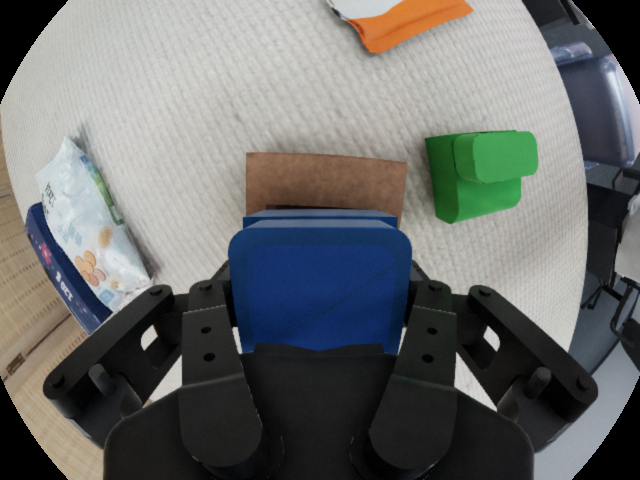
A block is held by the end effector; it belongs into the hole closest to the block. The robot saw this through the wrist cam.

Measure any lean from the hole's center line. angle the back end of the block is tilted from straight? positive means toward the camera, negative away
+7°
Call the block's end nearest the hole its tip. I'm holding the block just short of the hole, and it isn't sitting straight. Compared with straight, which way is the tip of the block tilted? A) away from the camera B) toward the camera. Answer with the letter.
A
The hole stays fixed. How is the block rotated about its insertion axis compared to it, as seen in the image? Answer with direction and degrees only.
counterclockwise 3 degrees
